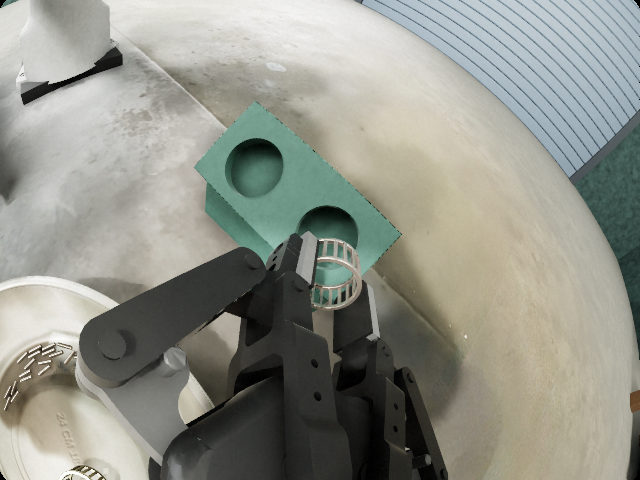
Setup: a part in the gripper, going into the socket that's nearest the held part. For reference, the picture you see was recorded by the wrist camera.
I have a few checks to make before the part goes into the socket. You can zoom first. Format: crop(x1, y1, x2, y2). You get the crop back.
crop(230, 170, 390, 330)
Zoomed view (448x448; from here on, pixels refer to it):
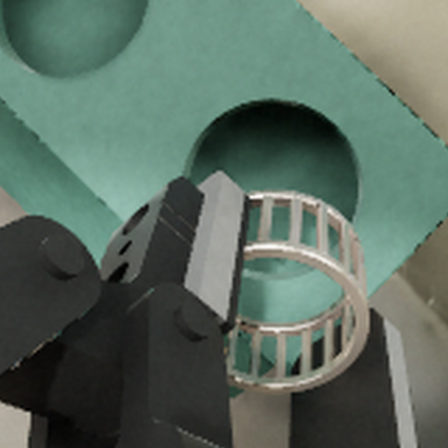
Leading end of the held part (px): (276, 264)
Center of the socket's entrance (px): (271, 190)
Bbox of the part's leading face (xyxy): [188, 188, 364, 330]
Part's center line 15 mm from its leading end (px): (272, 315)
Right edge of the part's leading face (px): (364, 266)
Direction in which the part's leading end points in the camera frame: [0.07, -0.51, 0.85]
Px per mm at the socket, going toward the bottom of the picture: 4.8
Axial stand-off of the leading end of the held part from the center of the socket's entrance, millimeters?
Hard to tell when looking along the axis: roughly 12 to 29 mm. A look from the side would help.
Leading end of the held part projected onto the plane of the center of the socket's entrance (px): (277, 254)
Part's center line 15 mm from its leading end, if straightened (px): (274, 275)
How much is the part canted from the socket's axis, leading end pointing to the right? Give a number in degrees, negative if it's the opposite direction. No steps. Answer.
2
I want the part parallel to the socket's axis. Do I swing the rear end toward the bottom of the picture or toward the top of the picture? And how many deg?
Up, 29°
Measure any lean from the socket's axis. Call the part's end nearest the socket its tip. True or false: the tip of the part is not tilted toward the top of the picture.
False
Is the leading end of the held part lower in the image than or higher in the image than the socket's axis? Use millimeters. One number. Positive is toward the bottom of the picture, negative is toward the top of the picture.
13.5
